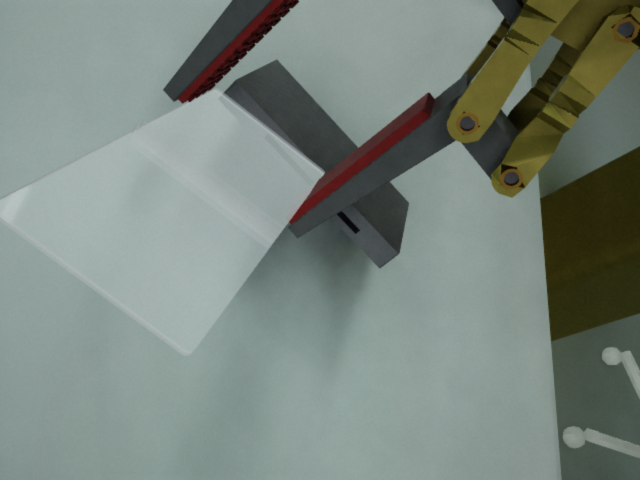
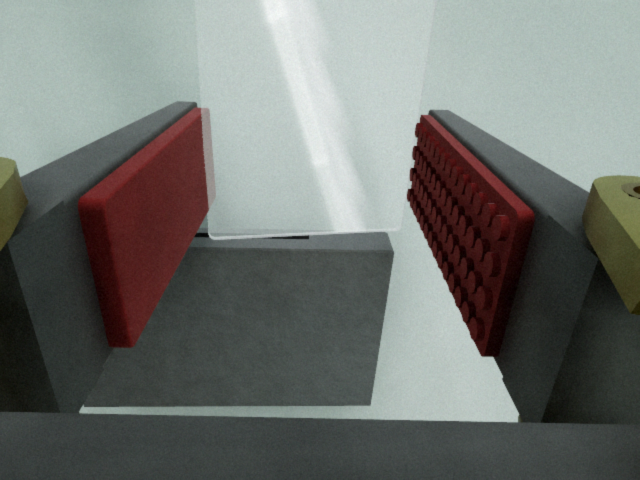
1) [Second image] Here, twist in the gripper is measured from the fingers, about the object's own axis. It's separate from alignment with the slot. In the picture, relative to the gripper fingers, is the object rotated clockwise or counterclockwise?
It's rotated counterclockwise.
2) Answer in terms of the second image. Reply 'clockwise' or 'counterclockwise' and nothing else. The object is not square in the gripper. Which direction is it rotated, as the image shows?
counterclockwise
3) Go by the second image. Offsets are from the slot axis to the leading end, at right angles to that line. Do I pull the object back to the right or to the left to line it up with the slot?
left
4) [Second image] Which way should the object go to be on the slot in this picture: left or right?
left
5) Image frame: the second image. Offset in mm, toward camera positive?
5.2 mm
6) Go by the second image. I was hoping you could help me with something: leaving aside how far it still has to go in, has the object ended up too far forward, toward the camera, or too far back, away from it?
forward
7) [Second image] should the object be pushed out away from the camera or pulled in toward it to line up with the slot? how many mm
pushed out away from the camera, 5.2 mm
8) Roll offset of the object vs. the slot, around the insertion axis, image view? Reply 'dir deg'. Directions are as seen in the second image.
ccw 10
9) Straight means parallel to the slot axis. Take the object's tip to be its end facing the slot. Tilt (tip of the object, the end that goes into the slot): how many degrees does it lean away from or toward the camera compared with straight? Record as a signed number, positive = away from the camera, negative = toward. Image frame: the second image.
-3°
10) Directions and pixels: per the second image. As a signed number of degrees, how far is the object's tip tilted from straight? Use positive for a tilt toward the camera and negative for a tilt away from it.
+3°
